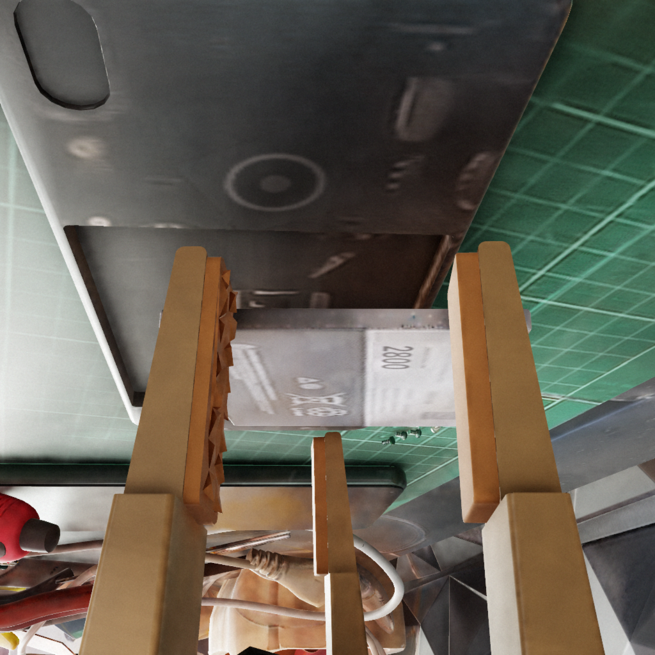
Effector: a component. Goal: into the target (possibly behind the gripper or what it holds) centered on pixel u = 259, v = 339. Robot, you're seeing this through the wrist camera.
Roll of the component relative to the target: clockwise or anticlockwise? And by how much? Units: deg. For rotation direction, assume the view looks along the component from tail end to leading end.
anticlockwise, 8°
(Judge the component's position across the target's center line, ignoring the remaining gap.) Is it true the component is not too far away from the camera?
No
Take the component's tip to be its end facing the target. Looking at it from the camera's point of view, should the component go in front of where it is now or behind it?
front
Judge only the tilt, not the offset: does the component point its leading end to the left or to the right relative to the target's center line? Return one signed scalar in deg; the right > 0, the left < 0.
3
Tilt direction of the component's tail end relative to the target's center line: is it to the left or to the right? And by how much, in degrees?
left, 3°
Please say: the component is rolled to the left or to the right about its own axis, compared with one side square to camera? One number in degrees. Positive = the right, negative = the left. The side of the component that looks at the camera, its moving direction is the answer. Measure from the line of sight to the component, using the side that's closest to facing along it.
-1
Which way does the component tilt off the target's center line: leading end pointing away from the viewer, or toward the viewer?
toward
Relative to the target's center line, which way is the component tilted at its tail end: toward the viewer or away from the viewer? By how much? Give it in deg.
away, 7°
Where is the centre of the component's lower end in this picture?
(346, 372)
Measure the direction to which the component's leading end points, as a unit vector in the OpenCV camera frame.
[0.02, -0.95, 0.33]
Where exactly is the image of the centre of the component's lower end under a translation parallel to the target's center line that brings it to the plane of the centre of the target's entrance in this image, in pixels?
(345, 343)
